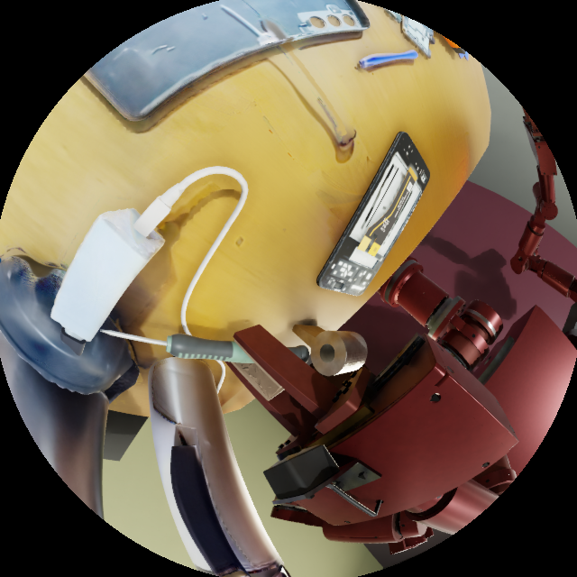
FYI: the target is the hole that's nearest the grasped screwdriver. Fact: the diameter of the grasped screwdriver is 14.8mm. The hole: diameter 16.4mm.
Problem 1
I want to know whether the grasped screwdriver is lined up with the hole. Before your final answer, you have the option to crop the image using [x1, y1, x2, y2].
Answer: [280, 310, 380, 410]
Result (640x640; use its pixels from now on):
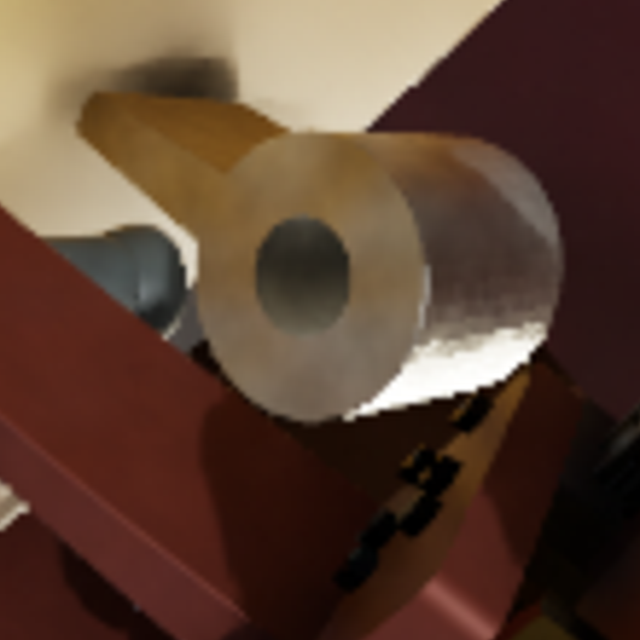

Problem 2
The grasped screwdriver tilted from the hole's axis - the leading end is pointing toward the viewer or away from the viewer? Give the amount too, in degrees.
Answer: Toward, 1.6°

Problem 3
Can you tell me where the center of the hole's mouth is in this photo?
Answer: [301, 276]

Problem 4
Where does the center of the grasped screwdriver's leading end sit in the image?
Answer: [156, 286]

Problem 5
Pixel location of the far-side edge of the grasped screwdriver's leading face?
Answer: [117, 288]

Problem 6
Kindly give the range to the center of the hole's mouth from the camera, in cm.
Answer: 17.7 cm

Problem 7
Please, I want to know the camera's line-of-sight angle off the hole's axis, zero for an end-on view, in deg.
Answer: 39.1°

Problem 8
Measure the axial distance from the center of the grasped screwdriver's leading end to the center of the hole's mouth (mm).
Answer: 27 mm

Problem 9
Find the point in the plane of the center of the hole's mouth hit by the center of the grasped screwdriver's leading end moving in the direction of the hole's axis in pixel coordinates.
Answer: [300, 277]

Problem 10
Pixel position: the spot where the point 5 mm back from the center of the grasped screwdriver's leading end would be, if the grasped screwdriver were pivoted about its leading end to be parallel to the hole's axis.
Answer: [125, 287]
